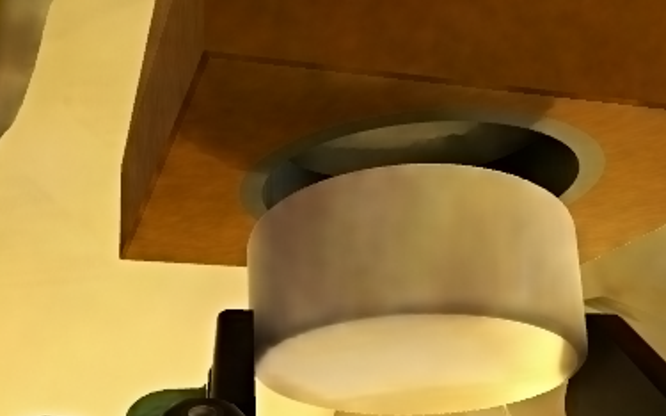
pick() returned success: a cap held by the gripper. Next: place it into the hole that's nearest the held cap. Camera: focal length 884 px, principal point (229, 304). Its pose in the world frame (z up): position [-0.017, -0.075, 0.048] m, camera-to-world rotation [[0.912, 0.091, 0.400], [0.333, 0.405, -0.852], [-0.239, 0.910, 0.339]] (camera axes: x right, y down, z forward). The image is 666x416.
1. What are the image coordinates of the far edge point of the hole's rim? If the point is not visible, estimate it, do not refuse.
(417, 238)

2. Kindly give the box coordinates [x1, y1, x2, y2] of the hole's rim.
[261, 121, 578, 239]

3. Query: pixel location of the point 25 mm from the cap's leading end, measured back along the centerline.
(412, 364)

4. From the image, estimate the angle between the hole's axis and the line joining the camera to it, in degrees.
69 degrees

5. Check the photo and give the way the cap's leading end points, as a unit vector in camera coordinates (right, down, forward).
[0.02, -0.92, 0.39]

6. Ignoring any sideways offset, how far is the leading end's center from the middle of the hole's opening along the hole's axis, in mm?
15 mm

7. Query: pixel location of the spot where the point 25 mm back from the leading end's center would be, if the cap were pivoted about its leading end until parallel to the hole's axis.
(413, 369)

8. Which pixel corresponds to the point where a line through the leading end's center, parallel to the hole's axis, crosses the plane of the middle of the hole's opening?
(400, 169)

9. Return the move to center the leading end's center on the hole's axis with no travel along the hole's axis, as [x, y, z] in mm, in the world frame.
[9.4, -6.4, 4.9]

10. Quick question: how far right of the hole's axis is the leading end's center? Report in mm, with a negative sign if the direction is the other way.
-3

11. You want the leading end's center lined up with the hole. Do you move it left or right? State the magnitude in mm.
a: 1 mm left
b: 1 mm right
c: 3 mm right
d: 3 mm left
c

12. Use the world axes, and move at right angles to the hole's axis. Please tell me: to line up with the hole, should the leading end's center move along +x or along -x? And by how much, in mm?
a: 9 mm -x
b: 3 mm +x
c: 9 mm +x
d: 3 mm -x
c

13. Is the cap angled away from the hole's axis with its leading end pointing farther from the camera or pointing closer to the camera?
farther

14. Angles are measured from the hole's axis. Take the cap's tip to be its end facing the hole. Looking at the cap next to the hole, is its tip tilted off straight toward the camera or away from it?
Its tip is tilted off away from the camera.

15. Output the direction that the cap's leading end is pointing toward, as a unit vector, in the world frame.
[0.09, -0.69, -0.71]

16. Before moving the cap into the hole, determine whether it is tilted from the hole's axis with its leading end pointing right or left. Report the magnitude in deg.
0 degrees

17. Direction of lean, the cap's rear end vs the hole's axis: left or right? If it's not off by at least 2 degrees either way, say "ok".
ok

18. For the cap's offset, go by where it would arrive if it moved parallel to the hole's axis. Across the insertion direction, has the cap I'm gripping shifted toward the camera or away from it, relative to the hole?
It has shifted toward the camera.
